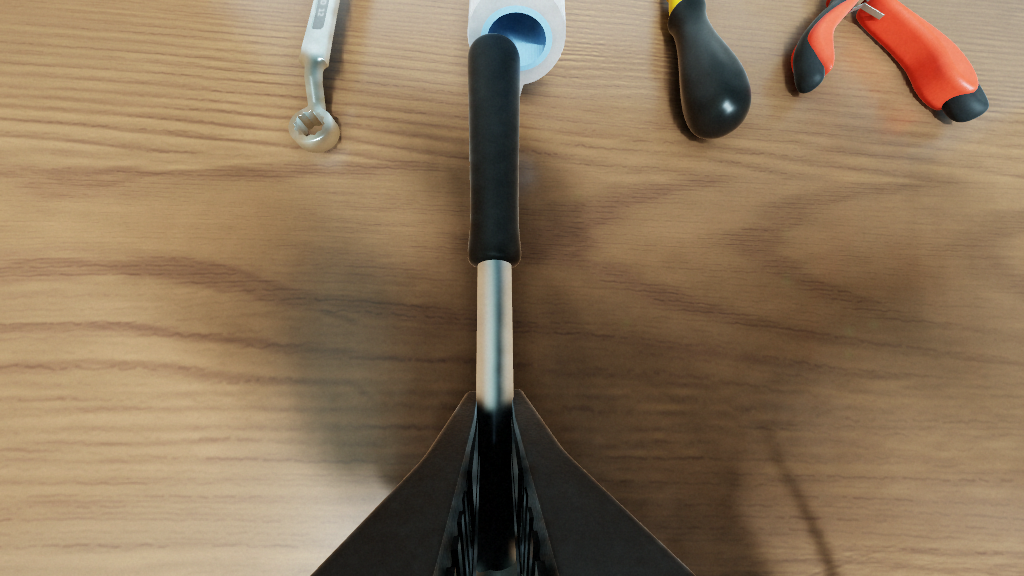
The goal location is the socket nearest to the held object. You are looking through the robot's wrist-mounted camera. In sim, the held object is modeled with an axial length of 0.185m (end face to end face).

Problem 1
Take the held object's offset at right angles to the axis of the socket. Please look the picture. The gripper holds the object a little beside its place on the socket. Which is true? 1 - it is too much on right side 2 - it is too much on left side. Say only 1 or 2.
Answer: 2
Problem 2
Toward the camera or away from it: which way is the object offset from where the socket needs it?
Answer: Away
